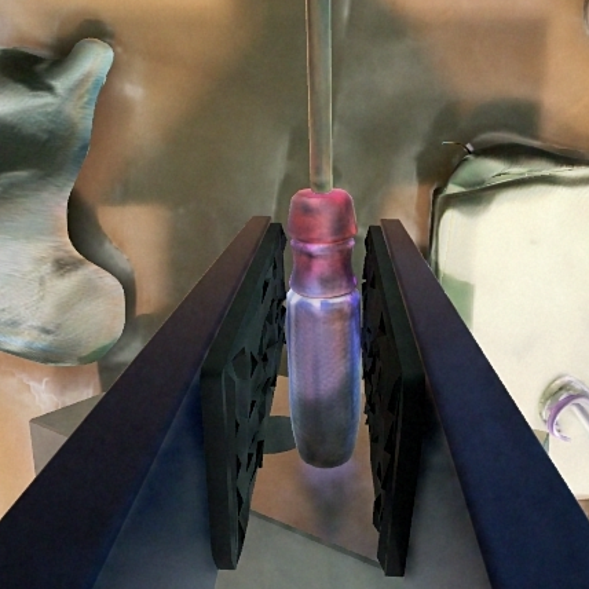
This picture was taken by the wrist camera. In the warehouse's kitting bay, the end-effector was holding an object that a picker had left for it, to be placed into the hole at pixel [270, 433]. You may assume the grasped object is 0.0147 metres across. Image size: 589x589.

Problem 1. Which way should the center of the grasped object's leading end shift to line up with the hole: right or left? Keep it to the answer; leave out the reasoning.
left
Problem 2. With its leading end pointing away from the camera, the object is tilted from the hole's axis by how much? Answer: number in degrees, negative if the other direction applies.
+13
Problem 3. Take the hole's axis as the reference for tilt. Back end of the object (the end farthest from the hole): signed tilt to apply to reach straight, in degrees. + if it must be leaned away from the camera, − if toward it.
13°
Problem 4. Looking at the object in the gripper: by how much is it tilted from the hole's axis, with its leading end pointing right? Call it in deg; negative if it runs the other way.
0
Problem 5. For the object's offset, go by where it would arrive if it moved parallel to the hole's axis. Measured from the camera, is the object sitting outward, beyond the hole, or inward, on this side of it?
Inward
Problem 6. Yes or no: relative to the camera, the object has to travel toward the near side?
No
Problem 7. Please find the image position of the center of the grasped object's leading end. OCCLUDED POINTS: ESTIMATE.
[326, 452]
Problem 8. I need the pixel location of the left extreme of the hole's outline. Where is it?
[228, 435]
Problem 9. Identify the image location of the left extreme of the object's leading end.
[297, 454]
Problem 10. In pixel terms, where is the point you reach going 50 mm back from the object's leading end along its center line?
[322, 230]
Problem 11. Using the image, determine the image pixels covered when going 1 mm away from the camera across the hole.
1.9
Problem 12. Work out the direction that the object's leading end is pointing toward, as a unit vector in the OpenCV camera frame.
[0.02, 0.93, 0.36]
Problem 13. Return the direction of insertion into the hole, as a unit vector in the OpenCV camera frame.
[0.03, 0.99, 0.14]
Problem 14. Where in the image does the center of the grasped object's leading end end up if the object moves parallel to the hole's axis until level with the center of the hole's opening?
[326, 458]
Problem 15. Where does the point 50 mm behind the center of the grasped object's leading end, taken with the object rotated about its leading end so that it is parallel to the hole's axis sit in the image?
[320, 221]
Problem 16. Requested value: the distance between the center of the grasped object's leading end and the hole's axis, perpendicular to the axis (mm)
18.3 mm
